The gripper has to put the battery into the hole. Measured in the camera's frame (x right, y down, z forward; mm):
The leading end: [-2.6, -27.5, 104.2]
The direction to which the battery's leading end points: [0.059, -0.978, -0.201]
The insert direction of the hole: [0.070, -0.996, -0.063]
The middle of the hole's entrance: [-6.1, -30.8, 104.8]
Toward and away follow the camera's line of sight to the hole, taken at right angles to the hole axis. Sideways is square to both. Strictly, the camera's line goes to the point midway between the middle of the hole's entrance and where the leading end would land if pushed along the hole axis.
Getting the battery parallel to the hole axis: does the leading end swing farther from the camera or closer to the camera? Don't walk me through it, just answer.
Farther
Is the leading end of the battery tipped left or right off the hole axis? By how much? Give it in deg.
Left, 1°
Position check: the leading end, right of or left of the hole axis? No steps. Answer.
Right
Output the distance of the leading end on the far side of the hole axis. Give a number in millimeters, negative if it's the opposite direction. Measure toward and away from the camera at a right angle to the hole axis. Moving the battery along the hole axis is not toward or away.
-1.0
